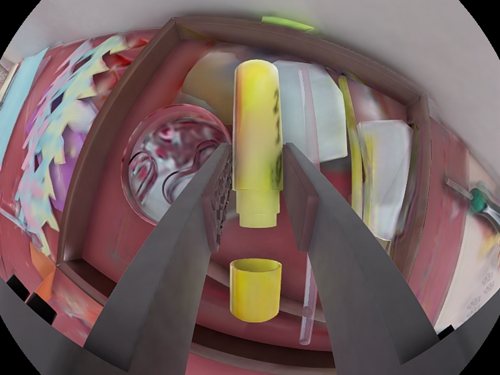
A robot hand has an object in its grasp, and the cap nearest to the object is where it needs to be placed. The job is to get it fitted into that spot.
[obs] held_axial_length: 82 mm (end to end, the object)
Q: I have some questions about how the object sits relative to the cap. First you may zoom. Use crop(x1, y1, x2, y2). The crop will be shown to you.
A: crop(150, 30, 400, 280)
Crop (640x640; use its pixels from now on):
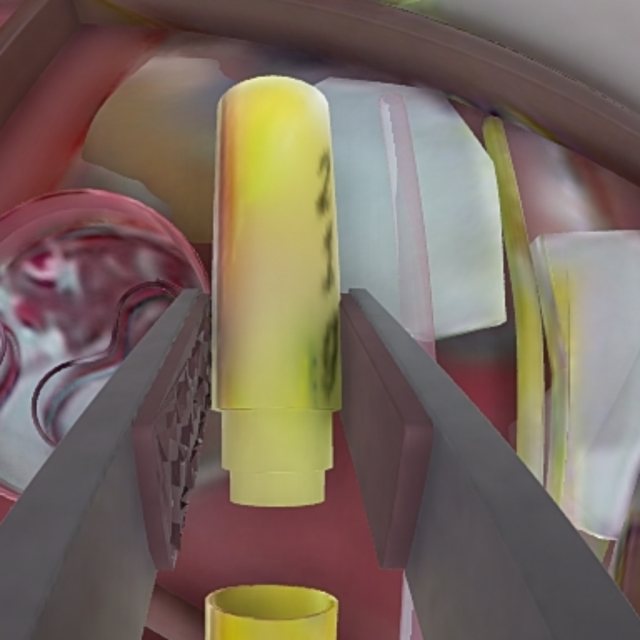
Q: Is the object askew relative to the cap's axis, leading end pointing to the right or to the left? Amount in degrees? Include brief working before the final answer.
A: Leading end at (277, 499)
50 mm back along its center line: (275, 236)
If it were straight, that would be at (281, 241)
The difference has a component of 6.1 px to the left
At about 5.1 px/mm, that's 6.1 / 5.1 = 1.2 mm
Its rear end leans asin(1.2 / 50) = 1° that way, so its leading end points to the right
Answer: 1° right
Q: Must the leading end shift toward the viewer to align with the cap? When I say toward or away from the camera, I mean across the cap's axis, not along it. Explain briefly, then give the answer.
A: Leading end at (277, 499), cap at (272, 601)
Gap along the axis ≈ 18.8 mm
Pushed straight in, it lands at (274, 598)
Its miss has a component of 3.0 px away from the viewer
Scale that way ≈ 1.52 px/mm
Offset = 3.0 / 1.52 = 2.0 mm
Answer: Yes
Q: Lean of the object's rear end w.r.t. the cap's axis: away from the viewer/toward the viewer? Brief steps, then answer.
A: If it were straight, the object would be seen about 85° from end-on
It's seen about 82° from end-on
Its rear end leans 85 - 82 = 3° toward the viewer, so its leading end points away from the viewer
Answer: Toward
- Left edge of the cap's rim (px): (213, 598)
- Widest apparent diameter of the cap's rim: 115 px
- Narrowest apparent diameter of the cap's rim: 33 px
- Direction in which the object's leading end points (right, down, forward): [0.00, 1.00, -0.06]
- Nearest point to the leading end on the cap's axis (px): (274, 500)
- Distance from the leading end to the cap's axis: 2.0 mm
